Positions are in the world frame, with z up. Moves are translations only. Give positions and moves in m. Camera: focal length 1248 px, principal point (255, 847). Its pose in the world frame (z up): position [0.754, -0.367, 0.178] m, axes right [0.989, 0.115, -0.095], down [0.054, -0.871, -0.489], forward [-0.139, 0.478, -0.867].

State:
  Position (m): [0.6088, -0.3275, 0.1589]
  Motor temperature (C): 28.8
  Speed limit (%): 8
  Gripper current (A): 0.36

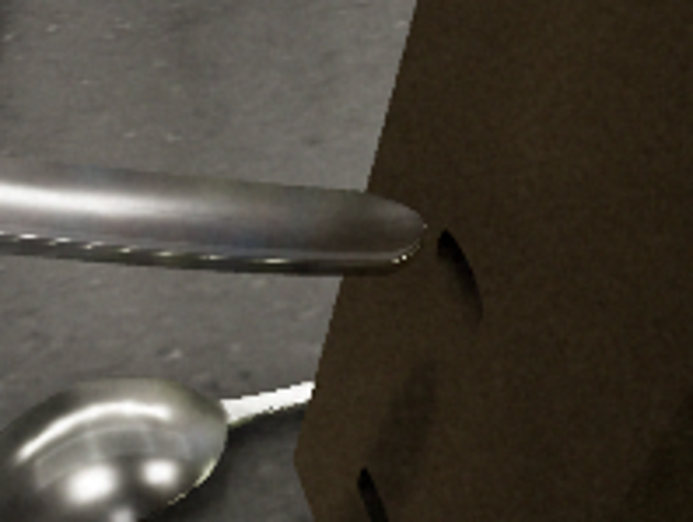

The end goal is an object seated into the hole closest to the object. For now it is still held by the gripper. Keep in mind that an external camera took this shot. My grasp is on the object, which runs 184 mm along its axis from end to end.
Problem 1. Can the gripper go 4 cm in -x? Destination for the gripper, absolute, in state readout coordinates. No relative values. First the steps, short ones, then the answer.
Now at [0.6088, -0.3275, 0.1589]
Move by [-0.0400, 0.0000, 0.0000]
x: 0.6088 - 0.0400 = 0.5688
y: -0.3275 + 0.0000 = -0.3275
z: 0.1589 + 0.0000 = 0.1589
So: [0.5688, -0.3275, 0.1589]
